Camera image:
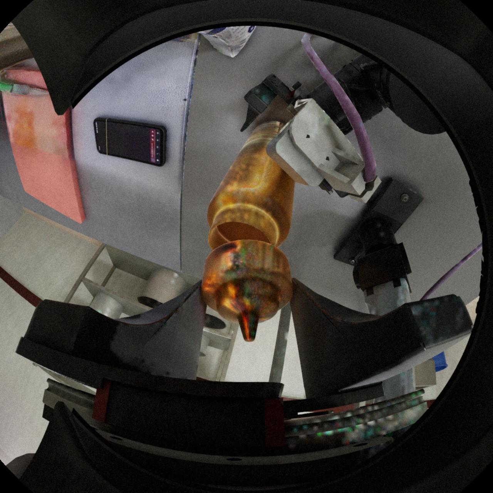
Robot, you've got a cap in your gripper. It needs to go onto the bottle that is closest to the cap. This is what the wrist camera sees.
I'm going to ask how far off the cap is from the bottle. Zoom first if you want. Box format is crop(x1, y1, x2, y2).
crop(170, 160, 390, 380)
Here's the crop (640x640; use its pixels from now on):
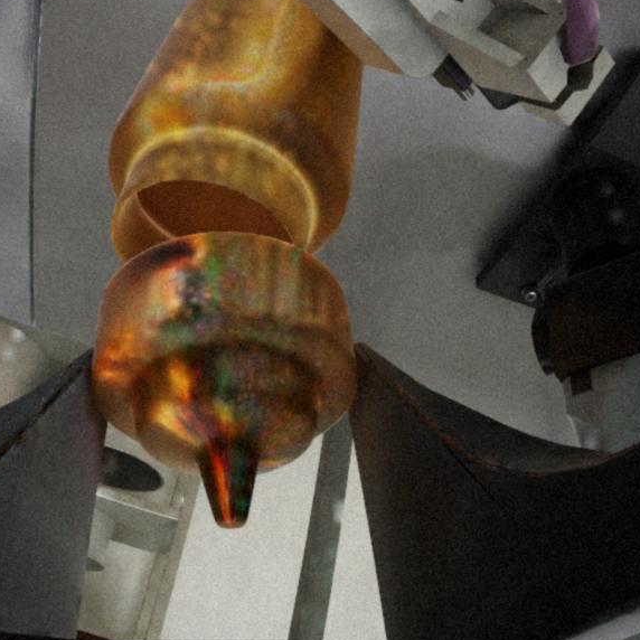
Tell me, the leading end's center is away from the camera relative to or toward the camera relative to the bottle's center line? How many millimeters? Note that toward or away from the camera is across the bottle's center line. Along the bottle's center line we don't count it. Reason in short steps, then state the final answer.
Leading end at [223, 322], bottle at [203, 253]
Gap along the axis ≈ 22.1 mm
Pushed straight on, it lands at [241, 252]
Its miss has a component of 10.9 px toward the camera
Scale that way ≈ 2.59 px/mm
Offset = 10.9 / 2.59 = 4.2 mm
Final answer: toward, 4.2 mm
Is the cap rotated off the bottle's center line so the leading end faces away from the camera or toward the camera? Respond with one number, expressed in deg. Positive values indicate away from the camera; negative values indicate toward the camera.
6
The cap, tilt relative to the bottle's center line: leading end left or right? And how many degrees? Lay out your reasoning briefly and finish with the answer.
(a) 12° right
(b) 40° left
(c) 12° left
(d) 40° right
Leading end at [223, 322]
30 mm back along its center line: [225, 435]
If it were straight, that would be at [191, 437]
The difference has a component of 31.2 px right
At about 4.92 px/mm, that's 31.2 / 4.92 = 6.3 mm
Its rear end leans asin(6.3 / 30) = 12° that way, so its leading end points left
Final answer: c
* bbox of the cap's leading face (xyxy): [98, 229, 346, 391]
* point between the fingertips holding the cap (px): [224, 340]
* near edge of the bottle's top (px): [222, 181]
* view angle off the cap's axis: 50°
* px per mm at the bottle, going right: 3.9
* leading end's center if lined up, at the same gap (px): [181, 320]
